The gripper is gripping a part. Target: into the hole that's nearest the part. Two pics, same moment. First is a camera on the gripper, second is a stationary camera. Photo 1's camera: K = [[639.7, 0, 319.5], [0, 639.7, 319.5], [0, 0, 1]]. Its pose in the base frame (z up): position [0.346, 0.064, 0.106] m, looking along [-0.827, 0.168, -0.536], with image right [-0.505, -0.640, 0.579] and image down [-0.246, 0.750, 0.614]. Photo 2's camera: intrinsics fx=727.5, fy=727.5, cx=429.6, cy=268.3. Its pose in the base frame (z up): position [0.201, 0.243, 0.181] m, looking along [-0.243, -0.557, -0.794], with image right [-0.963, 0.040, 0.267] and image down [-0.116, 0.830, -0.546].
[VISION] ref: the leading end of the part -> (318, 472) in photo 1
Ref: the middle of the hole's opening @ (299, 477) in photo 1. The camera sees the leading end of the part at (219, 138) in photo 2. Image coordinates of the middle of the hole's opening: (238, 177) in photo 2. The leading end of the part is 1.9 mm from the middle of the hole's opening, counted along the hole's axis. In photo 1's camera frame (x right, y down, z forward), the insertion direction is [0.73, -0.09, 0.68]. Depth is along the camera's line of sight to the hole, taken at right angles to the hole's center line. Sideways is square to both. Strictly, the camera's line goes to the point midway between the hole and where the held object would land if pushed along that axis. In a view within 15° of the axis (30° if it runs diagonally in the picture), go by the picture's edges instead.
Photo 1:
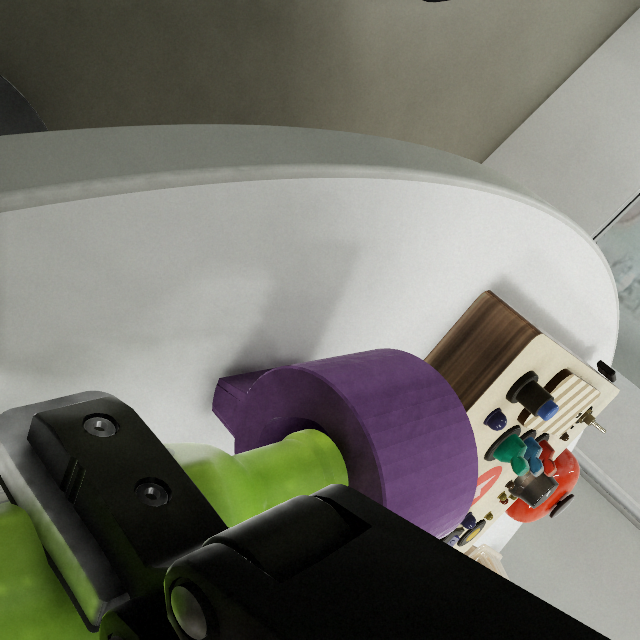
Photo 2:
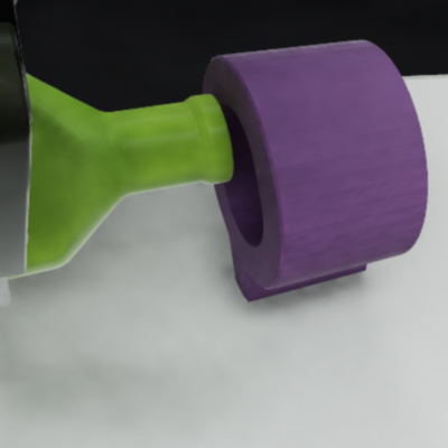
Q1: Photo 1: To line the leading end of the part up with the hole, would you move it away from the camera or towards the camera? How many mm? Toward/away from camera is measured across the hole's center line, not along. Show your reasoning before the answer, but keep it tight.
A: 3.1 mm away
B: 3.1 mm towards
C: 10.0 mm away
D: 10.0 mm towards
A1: Photo 1: leading end at (318, 472), hole at (299, 477)
Photo 2: leading end at (219, 138), hole at (238, 177)
Let g be the gap along the axis, d the offset away from photo 1's camera, and s the offset downward in photo 1
s ≈ 0.2 mm
In photo 1 it looks -4.7 mm out along the axis: 0.79 g + 0.62 d = -4.7
In photo 2 it looks -9.9 mm across the axis (down is positive): 0.99 d - 0.14 s = -9.9
Solving: g = 1.9 mm, d = -10.0 mm
=> C
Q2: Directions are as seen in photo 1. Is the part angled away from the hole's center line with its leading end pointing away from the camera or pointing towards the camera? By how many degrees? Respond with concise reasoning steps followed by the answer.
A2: If it were straight, the part would be seen about 50° from end-on
It's seen about 50° from end-on
Its tail end leans 50 - 50 = 0°
=> 0°
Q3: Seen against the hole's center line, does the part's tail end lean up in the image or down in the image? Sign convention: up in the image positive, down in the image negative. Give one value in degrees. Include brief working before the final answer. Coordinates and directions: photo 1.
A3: Leading end at (318, 472)
50 mm back along its center line: (121, 536)
If it were straight, that would be at (122, 540)
The difference has a component of 3.7 px up in the image
At about 5.52 px/mm, that's 3.7 / 5.52 = 0.7 mm
Its tail end leans asin(0.7 / 50) = 1° that way, so its leading end points down in the image
=> 1
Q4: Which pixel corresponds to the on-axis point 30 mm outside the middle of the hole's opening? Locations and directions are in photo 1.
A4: (197, 513)
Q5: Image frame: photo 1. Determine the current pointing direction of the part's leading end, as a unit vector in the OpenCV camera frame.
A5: [0.73, -0.08, 0.68]
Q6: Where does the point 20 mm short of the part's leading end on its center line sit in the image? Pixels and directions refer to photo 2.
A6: (133, 152)
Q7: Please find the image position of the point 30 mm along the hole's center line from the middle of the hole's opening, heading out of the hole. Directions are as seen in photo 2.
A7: (107, 201)
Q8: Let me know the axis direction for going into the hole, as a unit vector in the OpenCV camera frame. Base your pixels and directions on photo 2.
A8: [0.86, -0.24, 0.45]
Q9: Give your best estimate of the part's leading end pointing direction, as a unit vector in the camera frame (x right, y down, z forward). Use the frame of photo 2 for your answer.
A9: [0.86, -0.24, 0.44]
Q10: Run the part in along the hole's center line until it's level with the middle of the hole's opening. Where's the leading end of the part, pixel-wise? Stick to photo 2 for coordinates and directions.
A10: (227, 136)
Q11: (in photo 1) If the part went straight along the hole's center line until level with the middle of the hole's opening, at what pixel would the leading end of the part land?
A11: (323, 470)
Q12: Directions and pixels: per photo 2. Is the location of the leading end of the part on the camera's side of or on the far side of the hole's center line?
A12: far side
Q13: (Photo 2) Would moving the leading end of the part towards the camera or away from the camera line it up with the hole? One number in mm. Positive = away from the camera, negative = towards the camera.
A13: -1.5
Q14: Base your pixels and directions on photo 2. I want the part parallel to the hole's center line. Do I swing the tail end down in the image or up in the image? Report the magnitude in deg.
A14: 0°
